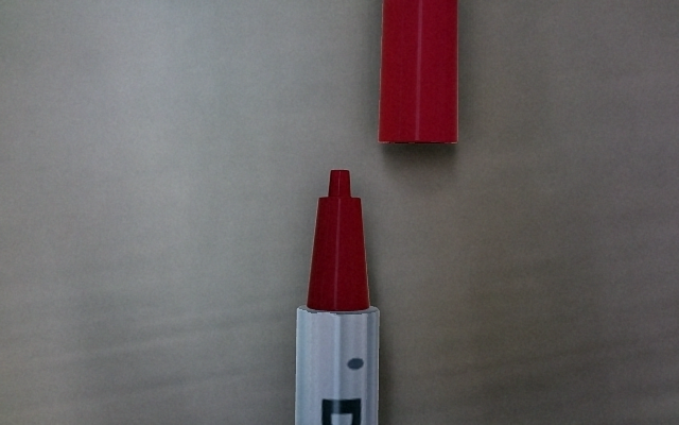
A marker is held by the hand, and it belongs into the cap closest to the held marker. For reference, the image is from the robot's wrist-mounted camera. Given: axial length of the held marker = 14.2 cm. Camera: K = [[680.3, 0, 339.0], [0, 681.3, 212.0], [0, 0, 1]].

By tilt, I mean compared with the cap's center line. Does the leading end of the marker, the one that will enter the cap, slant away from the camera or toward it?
away

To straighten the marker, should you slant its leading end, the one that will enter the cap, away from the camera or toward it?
toward

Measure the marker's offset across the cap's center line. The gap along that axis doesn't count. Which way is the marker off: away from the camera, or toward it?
toward

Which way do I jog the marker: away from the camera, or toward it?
away

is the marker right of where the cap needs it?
no
